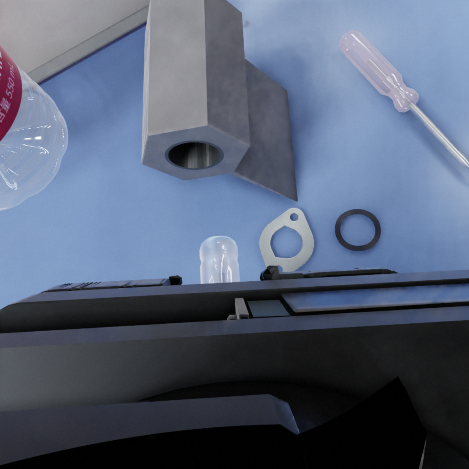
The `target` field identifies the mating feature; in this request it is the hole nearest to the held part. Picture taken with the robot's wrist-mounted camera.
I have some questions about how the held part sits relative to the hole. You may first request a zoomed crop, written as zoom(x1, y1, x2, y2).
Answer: zoom(90, 110, 290, 310)
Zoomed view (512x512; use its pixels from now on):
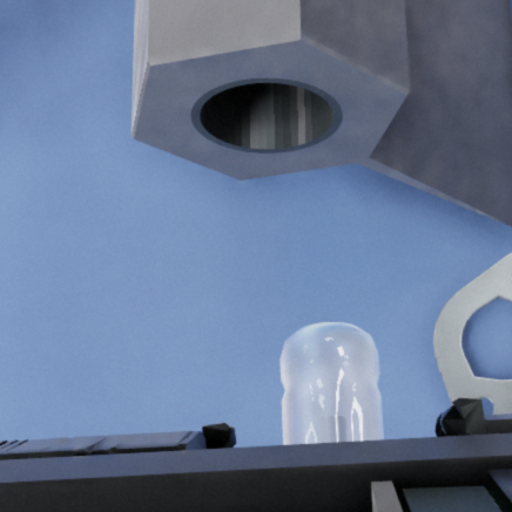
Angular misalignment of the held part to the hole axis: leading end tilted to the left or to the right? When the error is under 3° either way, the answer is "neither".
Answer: neither
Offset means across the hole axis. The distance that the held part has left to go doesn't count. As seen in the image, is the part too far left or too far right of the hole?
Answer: Too far right
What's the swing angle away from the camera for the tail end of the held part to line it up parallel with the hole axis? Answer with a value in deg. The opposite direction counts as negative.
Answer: 0
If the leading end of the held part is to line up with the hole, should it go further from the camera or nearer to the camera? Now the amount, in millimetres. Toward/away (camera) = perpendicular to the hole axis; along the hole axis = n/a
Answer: Nearer, 7 mm
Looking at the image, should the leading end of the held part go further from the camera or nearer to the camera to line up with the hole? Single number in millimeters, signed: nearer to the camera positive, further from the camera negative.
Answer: +7
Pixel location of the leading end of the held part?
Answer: [328, 327]
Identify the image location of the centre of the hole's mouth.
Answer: [267, 117]
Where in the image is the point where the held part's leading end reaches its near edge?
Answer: [328, 313]
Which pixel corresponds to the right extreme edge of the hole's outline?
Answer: [333, 116]
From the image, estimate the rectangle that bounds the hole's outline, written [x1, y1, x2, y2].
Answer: [200, 83, 333, 149]
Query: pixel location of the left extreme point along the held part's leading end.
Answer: [288, 329]
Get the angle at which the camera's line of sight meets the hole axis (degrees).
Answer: 61°
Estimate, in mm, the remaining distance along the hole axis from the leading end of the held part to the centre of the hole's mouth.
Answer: 26 mm
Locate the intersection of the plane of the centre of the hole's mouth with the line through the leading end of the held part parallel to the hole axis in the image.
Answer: [321, 142]
